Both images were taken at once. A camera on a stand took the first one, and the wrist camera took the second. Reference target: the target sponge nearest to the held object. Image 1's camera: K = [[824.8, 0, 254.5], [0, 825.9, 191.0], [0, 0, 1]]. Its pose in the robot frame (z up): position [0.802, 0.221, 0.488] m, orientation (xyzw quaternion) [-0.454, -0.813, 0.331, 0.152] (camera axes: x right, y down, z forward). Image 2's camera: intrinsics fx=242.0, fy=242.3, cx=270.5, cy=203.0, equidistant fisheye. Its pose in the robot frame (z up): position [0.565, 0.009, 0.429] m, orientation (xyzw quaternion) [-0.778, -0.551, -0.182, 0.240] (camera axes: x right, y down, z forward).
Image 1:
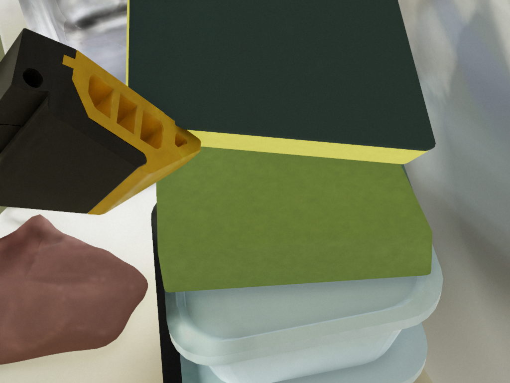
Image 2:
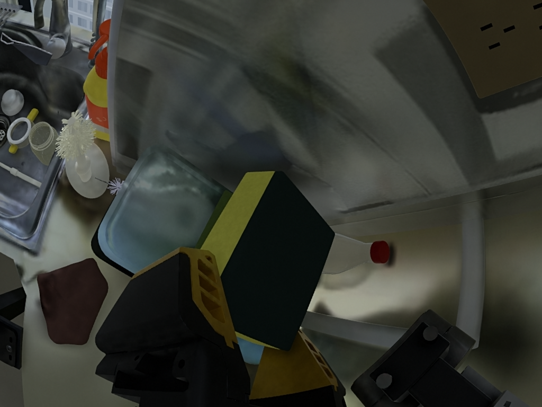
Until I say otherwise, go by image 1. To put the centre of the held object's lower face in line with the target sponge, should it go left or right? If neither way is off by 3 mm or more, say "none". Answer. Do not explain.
right
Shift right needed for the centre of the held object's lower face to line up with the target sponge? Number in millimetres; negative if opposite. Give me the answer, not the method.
+5.7
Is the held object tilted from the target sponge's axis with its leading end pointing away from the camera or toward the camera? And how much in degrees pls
12 deg away
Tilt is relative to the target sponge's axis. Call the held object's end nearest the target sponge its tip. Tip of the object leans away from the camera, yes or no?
Yes
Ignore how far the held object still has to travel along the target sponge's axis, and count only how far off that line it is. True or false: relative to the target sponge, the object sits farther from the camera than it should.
True
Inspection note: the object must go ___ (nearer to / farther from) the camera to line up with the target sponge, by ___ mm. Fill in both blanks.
Nearer to, 9.4 mm
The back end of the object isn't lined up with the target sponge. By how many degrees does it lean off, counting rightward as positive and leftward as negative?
+7°
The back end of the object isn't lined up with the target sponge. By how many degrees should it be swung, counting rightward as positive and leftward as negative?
-7°
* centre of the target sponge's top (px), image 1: [281, 180]
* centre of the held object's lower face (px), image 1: [261, 76]
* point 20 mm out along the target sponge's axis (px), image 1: [279, 146]
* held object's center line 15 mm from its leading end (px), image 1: [264, 51]
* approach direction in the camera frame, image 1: [0.05, 0.68, 0.74]
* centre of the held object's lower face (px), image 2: [254, 260]
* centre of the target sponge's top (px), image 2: [237, 259]
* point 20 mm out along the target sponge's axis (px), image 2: [248, 259]
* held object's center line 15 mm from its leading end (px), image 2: [270, 261]
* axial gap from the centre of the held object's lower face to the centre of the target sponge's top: 48.6 mm
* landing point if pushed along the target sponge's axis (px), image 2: [226, 258]
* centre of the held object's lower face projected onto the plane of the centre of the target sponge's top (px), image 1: [266, 165]
